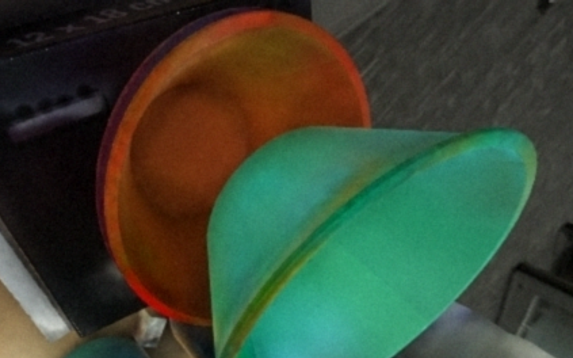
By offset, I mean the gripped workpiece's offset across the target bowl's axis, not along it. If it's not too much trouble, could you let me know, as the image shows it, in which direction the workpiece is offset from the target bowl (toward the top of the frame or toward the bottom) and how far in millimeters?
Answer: Toward the top of the frame, 1.5 mm
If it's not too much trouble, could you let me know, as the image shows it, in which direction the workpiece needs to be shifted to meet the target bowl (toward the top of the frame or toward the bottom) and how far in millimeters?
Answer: Toward the bottom of the frame, 1.5 mm
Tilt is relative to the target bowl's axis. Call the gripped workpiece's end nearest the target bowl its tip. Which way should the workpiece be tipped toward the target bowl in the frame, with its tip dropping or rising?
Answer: dropping
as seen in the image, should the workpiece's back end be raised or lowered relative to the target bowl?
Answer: it should be raised.
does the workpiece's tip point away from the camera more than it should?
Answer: no
